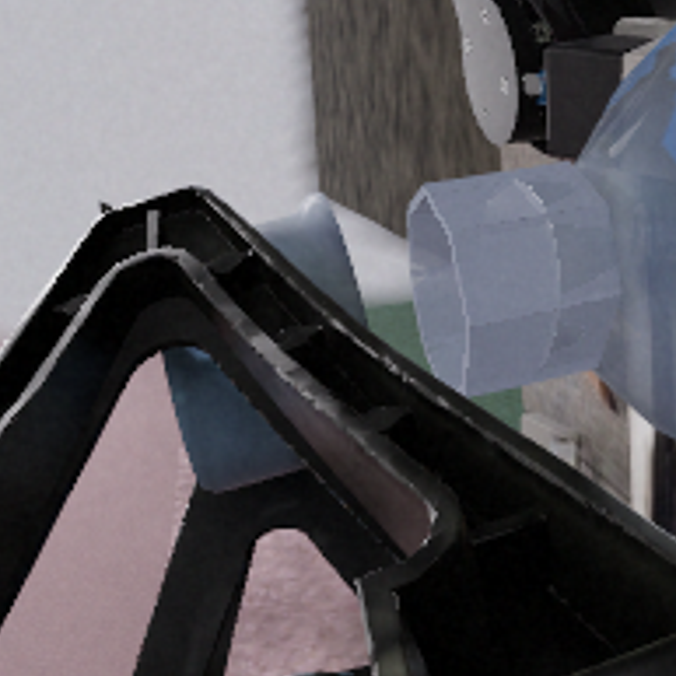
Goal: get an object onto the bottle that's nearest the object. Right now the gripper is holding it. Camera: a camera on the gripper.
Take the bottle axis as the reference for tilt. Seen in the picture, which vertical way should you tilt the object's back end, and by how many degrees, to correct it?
Up, 5°
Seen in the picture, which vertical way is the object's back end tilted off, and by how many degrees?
Down, 5°
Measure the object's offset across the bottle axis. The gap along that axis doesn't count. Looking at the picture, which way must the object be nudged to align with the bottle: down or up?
Up
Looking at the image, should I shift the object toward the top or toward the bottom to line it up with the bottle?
Shift it toward the top of the image.
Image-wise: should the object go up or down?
Up
